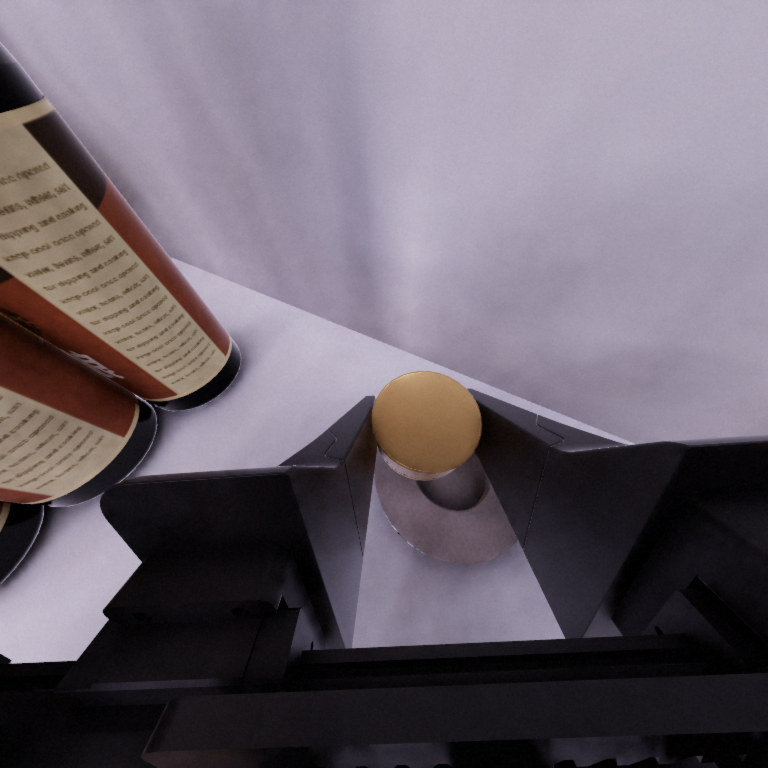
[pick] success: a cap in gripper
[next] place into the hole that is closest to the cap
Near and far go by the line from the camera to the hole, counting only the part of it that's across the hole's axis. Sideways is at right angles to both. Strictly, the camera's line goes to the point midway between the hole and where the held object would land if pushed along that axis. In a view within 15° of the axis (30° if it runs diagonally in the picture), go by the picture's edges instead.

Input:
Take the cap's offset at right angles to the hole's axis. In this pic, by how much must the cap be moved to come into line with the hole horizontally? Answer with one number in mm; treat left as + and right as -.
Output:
-19.0 mm
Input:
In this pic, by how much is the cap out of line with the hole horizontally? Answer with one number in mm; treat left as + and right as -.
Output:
+19.0 mm
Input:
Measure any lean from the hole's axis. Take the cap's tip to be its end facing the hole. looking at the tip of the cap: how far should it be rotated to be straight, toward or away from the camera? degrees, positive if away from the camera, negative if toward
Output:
-6°
